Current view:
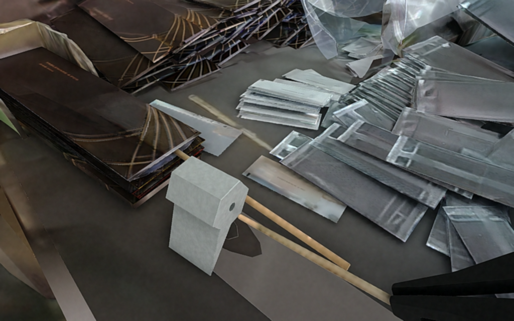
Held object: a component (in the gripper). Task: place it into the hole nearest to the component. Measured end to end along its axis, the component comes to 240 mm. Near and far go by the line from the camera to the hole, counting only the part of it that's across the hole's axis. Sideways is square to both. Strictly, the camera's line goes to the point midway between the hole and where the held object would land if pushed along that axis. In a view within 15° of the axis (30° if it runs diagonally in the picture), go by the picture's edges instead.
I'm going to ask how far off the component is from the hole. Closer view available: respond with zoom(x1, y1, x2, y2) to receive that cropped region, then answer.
zoom(190, 160, 290, 260)
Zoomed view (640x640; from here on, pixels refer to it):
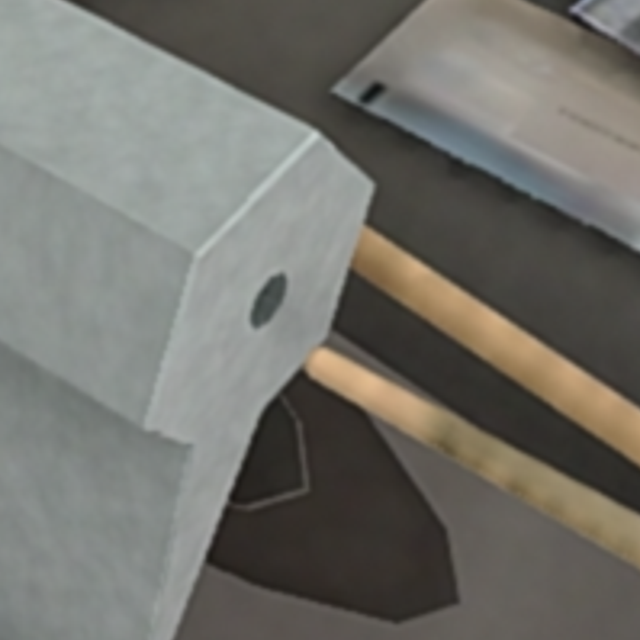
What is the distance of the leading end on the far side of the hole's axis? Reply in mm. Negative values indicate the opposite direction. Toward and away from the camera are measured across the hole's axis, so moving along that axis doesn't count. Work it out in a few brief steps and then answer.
Leading end at x=308, y=357, hole at x=268, y=300
Gap along the axis ≈ 6.9 mm
Pushed straight in, it lands at x=253, y=325
Its miss has a component of 1.6 px to the near side
Scale that way ≈ 4.02 px/mm
Offset = 1.6 / 4.02 = 0.4 mm
Answer: -0.4
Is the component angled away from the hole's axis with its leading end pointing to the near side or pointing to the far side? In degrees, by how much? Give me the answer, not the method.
near side, 13°
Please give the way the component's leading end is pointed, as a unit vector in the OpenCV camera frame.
[-0.87, -0.45, 0.18]
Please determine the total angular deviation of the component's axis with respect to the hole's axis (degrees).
13°
